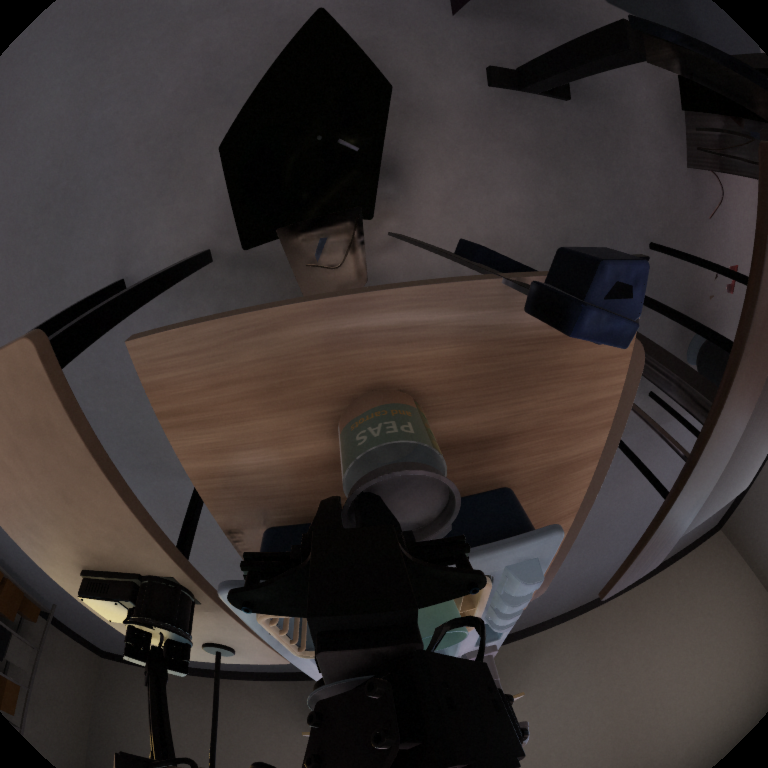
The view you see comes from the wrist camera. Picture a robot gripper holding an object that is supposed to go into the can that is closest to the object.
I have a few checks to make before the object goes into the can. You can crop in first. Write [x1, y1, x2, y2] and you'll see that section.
[260, 370, 470, 580]
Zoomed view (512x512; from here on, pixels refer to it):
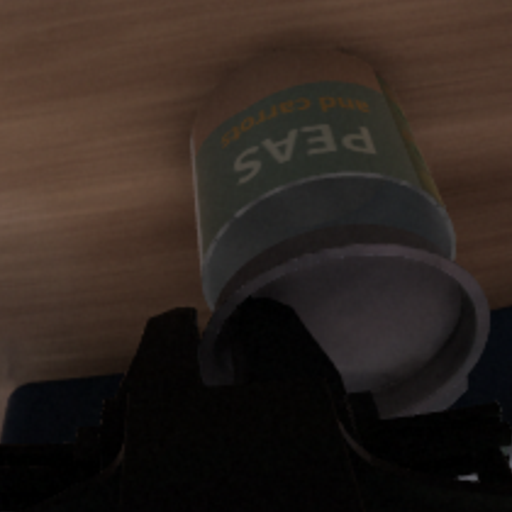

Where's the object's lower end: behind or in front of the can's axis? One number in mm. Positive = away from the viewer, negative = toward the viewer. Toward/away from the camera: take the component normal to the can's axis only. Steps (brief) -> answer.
Leading end at (339, 319), can at (331, 272)
Gap along the axis ≈ 13.9 mm
Pushed straight in, it lands at (329, 277)
Its miss has a component of 4.7 px away from the viewer
Scale that way ≈ 2.76 px/mm
Offset = 4.7 / 2.76 = 1.7 mm
Answer: +1.7

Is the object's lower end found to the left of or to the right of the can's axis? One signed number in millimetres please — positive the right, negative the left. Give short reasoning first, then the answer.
Leading end at (339, 319), can at (331, 272)
Gap along the axis ≈ 13.9 mm
Pushed straight in, it lands at (329, 277)
Its miss has a component of 3.6 px to the left
Scale that way ≈ 4.11 px/mm
Offset = 3.6 / 4.11 = 0.9 mm
Answer: -0.9

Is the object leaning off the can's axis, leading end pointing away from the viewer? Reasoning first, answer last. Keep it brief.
If it were straight, the object would be seen about 50° from end-on
It's seen about 49° from end-on
Its tail end leans 50 - 49 = 1° toward the viewer, so its leading end points away from the viewer
Answer: Yes
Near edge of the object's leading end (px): (316, 228)
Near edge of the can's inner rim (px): (309, 180)
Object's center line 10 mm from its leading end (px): (347, 351)
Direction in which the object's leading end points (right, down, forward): [-0.14, -0.47, 0.87]
